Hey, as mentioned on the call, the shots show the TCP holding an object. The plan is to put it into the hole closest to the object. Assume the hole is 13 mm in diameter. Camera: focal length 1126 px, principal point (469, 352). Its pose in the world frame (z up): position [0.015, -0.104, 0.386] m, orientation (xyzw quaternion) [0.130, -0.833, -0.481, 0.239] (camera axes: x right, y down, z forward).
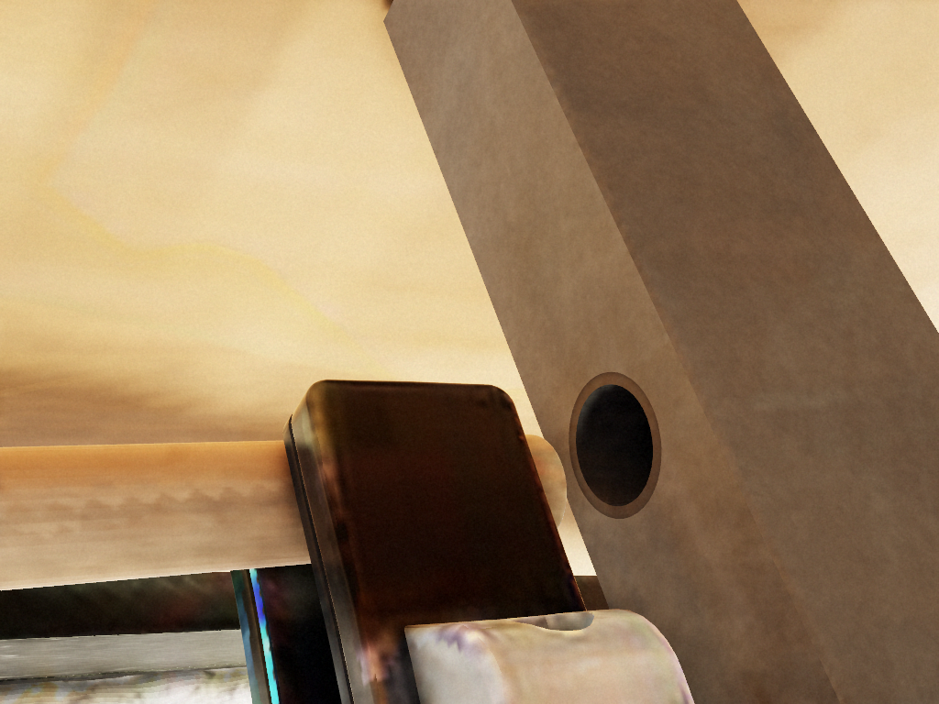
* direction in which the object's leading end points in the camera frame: [0.85, 0.02, 0.53]
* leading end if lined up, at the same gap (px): (561, 448)
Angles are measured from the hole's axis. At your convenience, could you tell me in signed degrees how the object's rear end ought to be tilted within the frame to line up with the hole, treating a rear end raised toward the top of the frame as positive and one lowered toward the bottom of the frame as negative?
-2°
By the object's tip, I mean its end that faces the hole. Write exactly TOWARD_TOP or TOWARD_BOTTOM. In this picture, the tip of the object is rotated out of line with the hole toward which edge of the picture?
TOWARD_BOTTOM
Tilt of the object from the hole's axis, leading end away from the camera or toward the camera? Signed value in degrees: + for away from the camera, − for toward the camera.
0
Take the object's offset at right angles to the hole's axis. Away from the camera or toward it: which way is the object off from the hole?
away
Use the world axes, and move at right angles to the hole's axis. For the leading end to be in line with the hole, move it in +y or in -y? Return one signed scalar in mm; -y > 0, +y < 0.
6
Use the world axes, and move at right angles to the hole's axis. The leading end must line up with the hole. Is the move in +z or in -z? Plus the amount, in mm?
2 mm -z
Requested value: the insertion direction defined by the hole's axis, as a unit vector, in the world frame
[-1.00, 0.00, 0.00]
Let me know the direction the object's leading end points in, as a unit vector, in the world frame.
[-1.00, 0.02, 0.03]
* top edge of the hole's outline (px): (606, 384)
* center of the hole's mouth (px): (612, 445)
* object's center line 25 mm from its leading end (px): (323, 499)
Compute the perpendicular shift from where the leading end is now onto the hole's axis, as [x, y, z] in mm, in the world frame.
[0.0, -6.1, -1.8]
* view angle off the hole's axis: 51 degrees
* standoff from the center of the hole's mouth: 7 mm
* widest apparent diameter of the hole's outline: 122 px
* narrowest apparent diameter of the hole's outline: 76 px
